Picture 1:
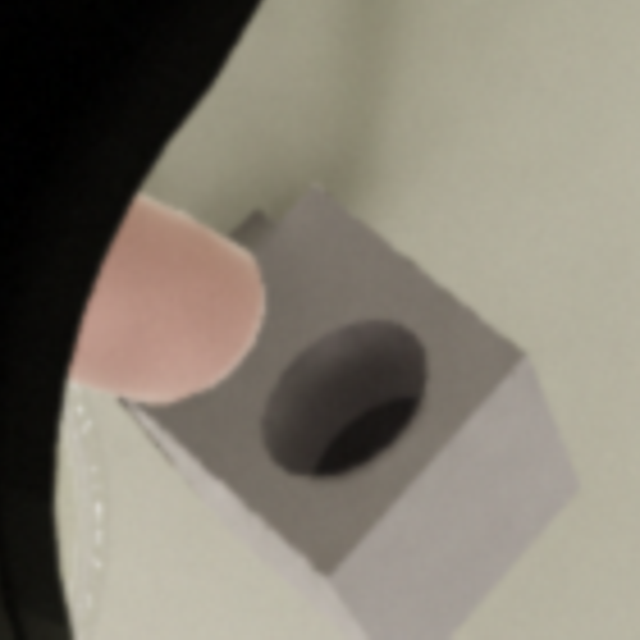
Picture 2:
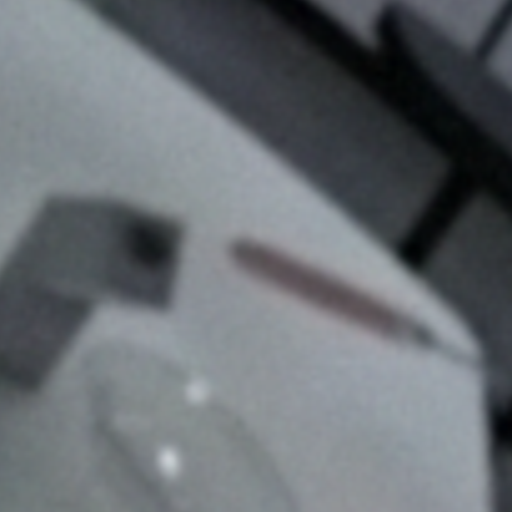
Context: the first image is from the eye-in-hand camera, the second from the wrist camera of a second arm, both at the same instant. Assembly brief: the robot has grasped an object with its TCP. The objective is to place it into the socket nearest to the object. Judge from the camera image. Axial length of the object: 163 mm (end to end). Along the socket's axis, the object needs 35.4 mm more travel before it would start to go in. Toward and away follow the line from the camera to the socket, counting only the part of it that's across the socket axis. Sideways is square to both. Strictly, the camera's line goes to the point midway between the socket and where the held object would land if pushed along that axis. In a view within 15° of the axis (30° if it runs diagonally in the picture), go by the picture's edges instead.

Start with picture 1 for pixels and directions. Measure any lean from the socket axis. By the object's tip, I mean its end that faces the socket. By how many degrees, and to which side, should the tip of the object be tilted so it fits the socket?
18.8° to the left
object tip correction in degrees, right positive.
-18.8
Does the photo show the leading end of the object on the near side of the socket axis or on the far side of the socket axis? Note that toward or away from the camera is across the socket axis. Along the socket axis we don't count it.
near side
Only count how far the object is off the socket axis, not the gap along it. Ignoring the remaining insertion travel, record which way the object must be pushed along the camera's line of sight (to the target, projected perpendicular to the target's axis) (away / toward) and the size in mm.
Away, 4.1 mm
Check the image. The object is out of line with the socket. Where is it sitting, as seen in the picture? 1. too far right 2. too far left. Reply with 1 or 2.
2
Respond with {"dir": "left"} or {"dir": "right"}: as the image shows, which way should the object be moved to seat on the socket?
{"dir": "right"}
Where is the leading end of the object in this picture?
(226, 338)
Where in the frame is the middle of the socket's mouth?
(344, 398)
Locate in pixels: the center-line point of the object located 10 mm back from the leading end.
(155, 308)
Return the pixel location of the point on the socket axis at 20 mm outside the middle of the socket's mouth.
(301, 323)
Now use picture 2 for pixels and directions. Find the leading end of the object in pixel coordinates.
(234, 250)
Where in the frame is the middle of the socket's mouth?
(146, 245)
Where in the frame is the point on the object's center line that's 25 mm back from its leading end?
(299, 281)
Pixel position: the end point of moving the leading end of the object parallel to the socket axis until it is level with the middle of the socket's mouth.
(166, 244)
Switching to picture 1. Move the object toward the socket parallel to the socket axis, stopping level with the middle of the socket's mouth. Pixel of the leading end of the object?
(312, 471)
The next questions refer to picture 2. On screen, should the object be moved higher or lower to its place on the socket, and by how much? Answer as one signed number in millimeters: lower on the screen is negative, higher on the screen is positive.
-0.8 mm
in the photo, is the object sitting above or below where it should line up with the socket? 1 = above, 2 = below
1
